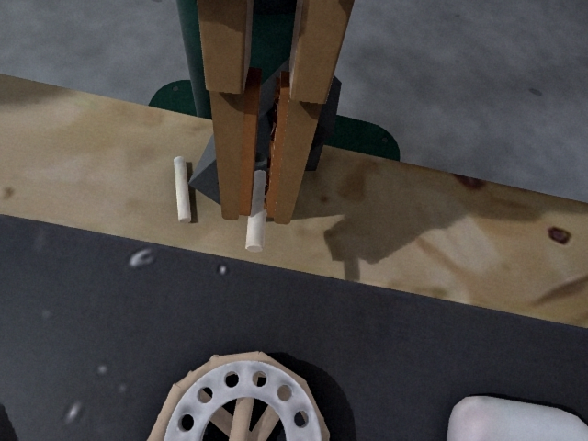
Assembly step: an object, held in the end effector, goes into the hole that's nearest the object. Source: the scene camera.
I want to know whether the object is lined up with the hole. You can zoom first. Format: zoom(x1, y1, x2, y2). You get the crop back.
zoom(150, 90, 330, 270)
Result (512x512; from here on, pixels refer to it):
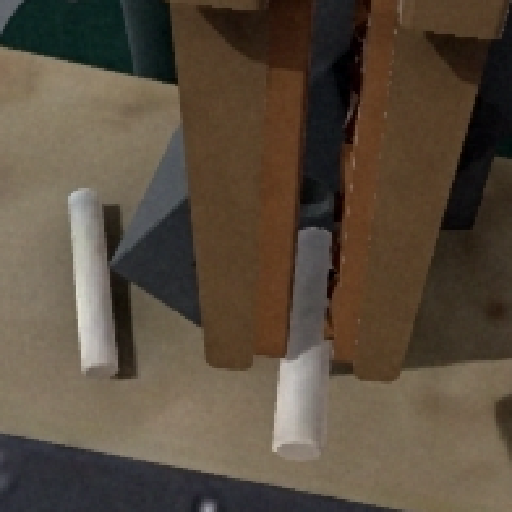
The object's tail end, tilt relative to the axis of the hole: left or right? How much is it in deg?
right, 11°
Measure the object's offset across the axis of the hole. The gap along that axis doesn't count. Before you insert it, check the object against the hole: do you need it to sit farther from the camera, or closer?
Farther
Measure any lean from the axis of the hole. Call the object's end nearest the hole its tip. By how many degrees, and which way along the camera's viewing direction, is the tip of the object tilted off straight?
7° toward the camera
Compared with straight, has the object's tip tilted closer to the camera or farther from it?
Closer to the camera.
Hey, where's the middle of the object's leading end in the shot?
(314, 240)
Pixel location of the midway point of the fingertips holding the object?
(307, 323)
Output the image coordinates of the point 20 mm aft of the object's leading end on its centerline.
(300, 417)
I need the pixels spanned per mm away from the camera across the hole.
6.6
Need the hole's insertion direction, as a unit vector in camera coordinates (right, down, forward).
[0.17, -0.77, 0.62]
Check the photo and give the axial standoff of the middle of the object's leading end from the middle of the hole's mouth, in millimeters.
9 mm
